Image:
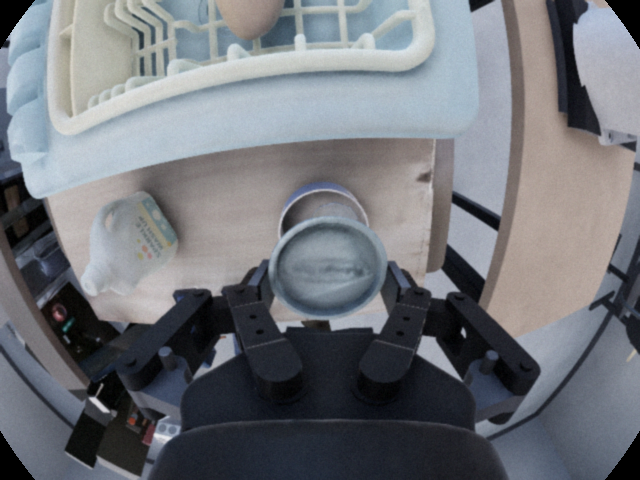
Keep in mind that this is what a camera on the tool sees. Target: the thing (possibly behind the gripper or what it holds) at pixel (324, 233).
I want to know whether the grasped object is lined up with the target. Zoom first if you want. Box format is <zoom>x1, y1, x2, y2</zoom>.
<zoom>220, 130, 430, 340</zoom>
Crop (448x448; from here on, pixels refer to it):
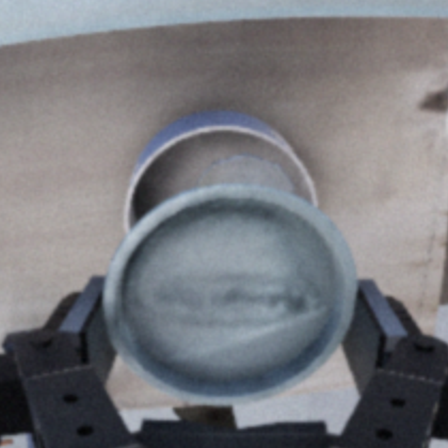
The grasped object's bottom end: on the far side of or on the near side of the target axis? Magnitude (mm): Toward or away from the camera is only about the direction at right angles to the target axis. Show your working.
Leading end at (229, 292), target at (222, 221)
Gap along the axis ≈ 34.3 mm
Pushed straight in, it lands at (220, 237)
Its miss has a component of 15.7 px to the far side
Scale that way ≈ 2.85 px/mm
Offset = 15.7 / 2.85 = 5.5 mm
=> 5.5 mm to the far side
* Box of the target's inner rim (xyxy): [129, 130, 313, 300]
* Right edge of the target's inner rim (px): (314, 204)
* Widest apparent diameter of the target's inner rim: 187 px
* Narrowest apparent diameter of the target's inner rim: 169 px
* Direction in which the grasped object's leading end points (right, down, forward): [-0.08, -0.40, 0.91]
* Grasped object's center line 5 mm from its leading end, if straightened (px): (231, 302)
